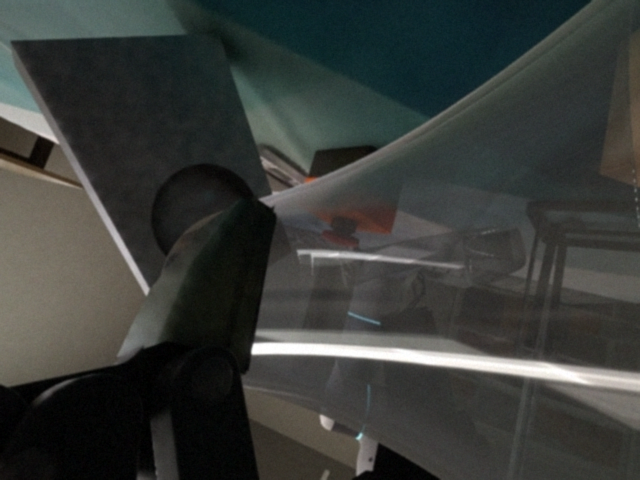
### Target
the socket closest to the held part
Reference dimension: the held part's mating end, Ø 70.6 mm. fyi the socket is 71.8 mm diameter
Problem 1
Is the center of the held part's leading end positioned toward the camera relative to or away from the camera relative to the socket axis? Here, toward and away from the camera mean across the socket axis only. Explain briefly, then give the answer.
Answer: Leading end at (243, 289), socket at (211, 219)
Gap along the axis ≈ 75.2 mm
Pushed straight in, it lands at (184, 264)
Its miss has a component of 14.2 px toward the camera
Scale that way ≈ 1.56 px/mm
Offset = 14.2 / 1.56 = 9.1 mm
Final answer: Toward

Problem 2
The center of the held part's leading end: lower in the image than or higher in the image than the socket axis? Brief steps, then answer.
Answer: Leading end at (243, 289), socket at (211, 219)
Gap along the axis ≈ 75.2 mm
Pushed straight in, it lands at (184, 264)
Its miss has a component of 50.1 px down in the image
Scale that way ≈ 1.57 px/mm
Offset = 50.1 / 1.57 = 31.9 mm
Final answer: Lower

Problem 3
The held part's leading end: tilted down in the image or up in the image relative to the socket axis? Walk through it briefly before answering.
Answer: Leading end at (243, 289)
50 mm back along its center line: (326, 288)
If it were straight, that would be at (320, 323)
The difference has a component of 34.3 px up in the image
At about 3.14 px/mm, that's 34.3 / 3.14 = 10.9 mm
Its tail end leans asin(10.9 / 50) = 13° that way, so its leading end points down in the image
Final answer: Down

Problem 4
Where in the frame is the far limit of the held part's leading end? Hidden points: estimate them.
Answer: (301, 298)

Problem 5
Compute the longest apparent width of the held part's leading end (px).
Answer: 165 px

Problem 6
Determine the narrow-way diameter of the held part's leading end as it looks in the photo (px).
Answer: 144 px

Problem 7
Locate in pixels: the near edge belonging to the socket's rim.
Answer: (153, 201)

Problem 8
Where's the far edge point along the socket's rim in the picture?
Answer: (257, 233)

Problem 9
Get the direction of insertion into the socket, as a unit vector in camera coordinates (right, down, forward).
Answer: [-0.68, -0.09, 0.73]

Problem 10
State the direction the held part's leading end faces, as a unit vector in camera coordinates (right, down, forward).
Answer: [-0.72, 0.12, 0.69]

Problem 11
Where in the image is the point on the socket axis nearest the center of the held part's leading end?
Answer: (277, 226)
